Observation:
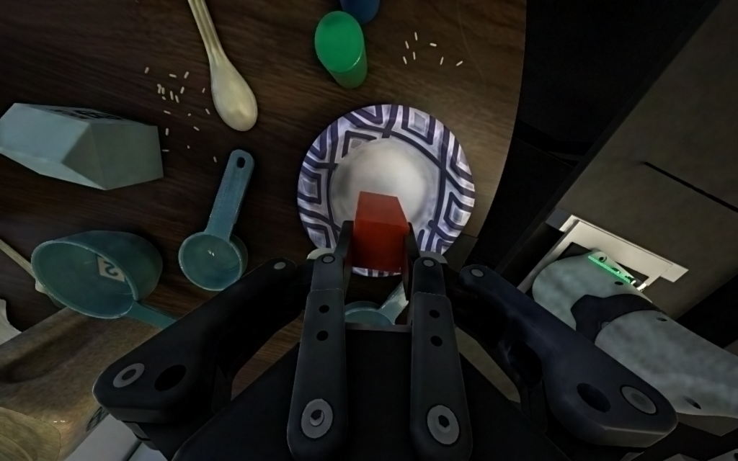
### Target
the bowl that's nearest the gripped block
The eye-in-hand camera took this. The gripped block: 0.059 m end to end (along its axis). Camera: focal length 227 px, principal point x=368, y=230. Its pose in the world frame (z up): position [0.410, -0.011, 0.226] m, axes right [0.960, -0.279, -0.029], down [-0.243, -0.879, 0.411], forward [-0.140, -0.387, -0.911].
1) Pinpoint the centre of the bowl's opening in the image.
x=383, y=204
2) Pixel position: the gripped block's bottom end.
x=375, y=211
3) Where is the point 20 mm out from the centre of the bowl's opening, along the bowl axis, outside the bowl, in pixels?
x=384, y=211
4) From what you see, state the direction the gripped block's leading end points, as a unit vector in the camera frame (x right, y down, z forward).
[0.00, -0.41, 0.91]
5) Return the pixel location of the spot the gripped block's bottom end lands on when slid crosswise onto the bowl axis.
x=384, y=211
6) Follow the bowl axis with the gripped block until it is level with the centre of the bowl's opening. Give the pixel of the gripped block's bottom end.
x=375, y=204
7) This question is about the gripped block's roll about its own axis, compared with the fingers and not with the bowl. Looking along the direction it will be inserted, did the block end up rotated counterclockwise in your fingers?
No
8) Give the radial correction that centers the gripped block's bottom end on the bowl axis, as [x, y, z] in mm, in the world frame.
[6.8, -2.0, 0.0]
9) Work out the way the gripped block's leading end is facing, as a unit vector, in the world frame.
[-0.02, 0.01, -1.00]
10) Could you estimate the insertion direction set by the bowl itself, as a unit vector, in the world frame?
[0.00, 0.00, -1.00]
